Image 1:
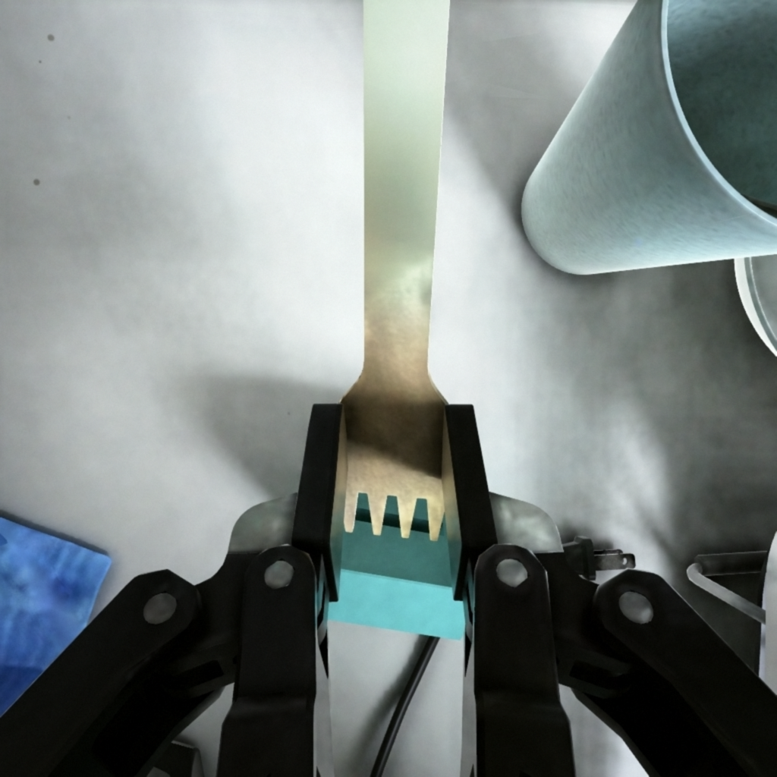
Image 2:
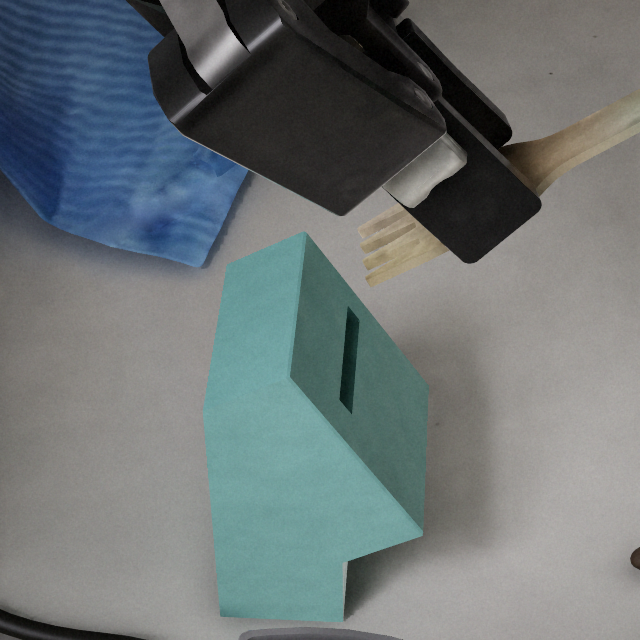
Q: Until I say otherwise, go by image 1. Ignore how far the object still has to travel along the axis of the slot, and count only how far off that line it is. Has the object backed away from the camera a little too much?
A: No
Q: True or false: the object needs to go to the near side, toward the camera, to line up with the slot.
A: False
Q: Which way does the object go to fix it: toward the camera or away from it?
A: Away from the camera, 22.5 mm.
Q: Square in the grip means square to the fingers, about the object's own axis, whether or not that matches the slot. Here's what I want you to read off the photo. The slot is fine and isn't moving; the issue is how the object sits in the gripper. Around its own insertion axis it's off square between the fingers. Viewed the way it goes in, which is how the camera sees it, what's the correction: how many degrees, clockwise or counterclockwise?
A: 7 degrees counterclockwise
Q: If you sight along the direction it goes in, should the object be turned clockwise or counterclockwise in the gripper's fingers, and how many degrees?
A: Counterclockwise, 7 degrees
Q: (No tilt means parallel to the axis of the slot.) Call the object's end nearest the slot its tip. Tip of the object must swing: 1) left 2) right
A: 1
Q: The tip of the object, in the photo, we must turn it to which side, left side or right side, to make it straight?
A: left
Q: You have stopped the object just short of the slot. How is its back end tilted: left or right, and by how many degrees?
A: Left, 13°
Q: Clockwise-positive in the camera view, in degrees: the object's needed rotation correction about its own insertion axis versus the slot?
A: -7°
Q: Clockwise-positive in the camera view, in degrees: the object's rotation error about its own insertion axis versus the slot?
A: 7°
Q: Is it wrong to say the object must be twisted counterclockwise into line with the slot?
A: No
